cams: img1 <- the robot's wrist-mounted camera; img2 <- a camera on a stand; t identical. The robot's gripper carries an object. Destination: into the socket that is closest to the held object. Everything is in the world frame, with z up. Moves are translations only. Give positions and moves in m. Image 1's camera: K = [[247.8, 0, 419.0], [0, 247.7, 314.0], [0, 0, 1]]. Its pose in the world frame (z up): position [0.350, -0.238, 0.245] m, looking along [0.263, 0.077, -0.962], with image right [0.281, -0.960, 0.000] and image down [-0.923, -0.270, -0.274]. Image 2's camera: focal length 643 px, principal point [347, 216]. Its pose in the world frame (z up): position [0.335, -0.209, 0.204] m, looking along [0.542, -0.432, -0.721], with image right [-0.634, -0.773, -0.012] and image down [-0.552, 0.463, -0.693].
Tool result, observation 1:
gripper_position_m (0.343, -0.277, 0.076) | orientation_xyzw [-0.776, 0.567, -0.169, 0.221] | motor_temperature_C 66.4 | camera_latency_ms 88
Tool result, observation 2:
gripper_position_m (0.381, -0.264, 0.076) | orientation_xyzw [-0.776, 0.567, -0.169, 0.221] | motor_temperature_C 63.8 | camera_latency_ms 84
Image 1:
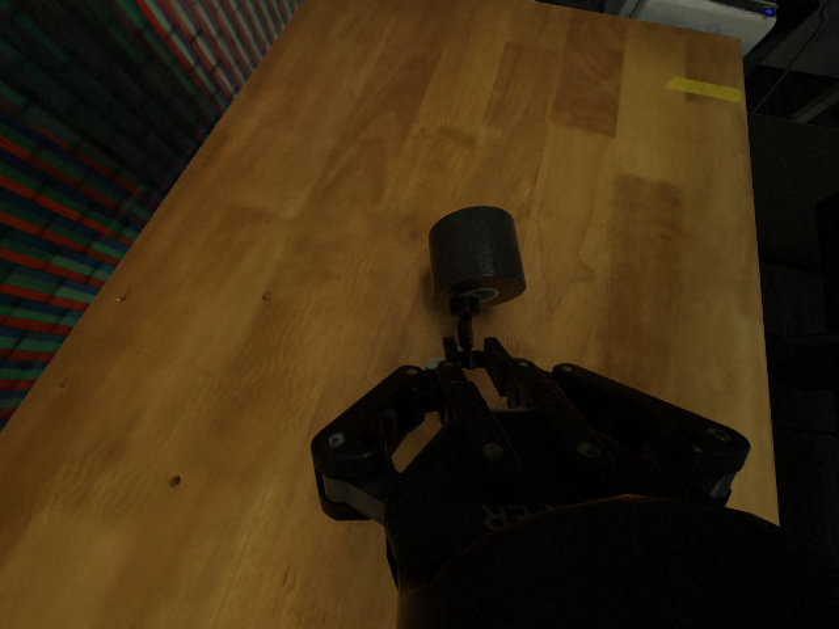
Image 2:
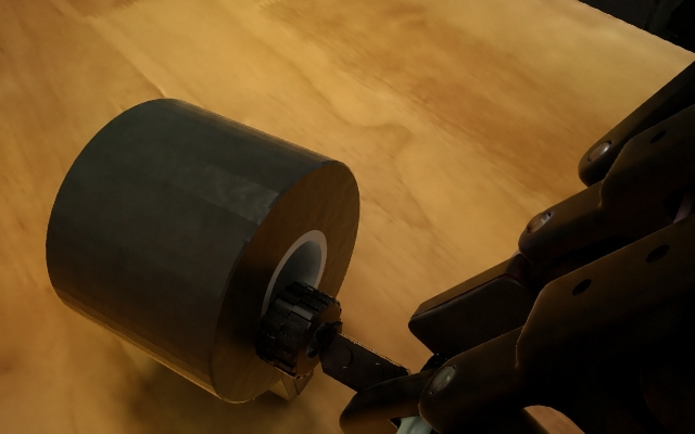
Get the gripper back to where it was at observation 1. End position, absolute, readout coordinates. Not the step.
(0.343, -0.277, 0.076)

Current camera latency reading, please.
84 ms

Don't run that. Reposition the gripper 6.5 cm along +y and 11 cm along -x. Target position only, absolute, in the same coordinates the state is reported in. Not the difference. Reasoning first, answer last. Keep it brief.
Now at (0.381, -0.264, 0.076)
Move by (-0.110, 0.065, 0.000)
x: 0.381 - 0.110 = 0.271
y: -0.264 + 0.065 = -0.199
z: 0.076 + 0.000 = 0.076
Final answer: (0.271, -0.199, 0.076)
